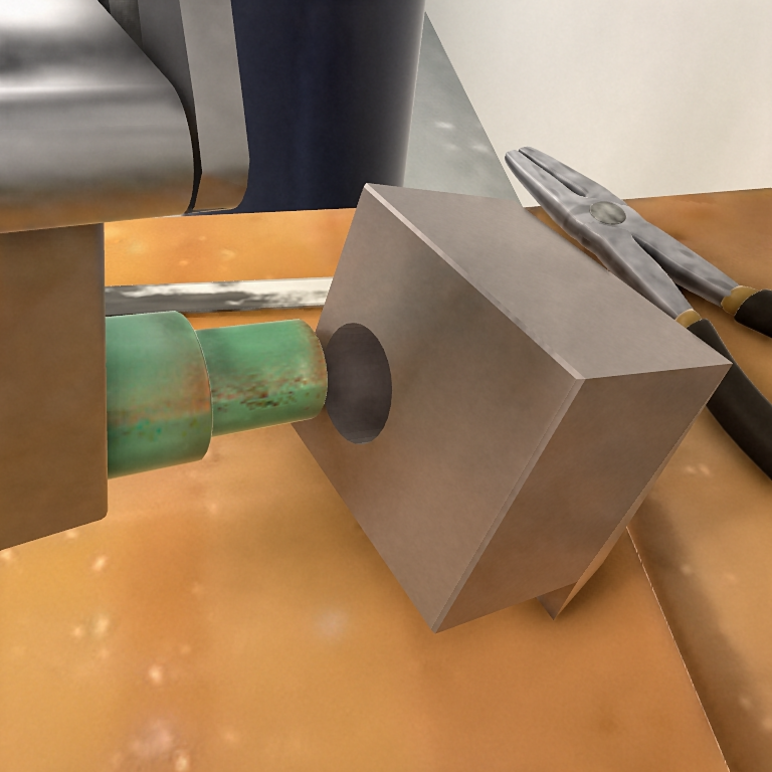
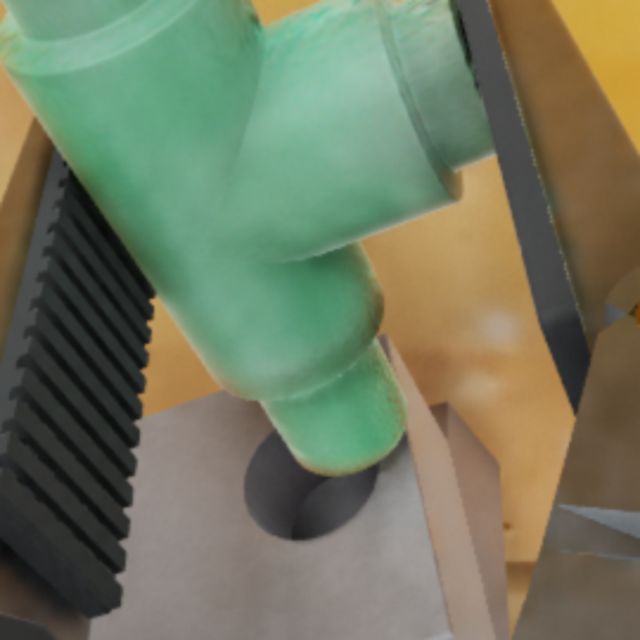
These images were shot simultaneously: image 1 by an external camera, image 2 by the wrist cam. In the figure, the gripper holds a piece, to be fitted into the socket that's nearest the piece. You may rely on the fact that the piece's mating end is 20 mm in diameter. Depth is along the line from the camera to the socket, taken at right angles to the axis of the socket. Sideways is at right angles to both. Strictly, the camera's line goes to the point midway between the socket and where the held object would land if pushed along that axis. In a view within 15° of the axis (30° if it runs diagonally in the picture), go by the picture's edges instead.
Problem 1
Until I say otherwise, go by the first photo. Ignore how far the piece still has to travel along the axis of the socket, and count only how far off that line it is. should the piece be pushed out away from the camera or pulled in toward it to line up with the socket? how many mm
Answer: pulled in toward the camera, 9.0 mm
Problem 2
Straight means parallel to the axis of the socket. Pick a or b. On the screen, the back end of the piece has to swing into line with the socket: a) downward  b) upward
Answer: b
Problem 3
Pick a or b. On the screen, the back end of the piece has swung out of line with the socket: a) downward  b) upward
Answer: a
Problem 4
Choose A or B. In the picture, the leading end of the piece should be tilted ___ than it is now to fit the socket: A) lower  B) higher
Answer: A
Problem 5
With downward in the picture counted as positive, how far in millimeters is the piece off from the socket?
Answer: -3.6 mm
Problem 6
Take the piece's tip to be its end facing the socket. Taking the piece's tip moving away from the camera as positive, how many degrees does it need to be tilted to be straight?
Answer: 5°
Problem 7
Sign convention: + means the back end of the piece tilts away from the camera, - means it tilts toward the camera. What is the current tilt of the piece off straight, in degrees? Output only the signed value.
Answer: +5
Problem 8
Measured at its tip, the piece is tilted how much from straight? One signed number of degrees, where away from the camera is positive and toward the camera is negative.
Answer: -5°
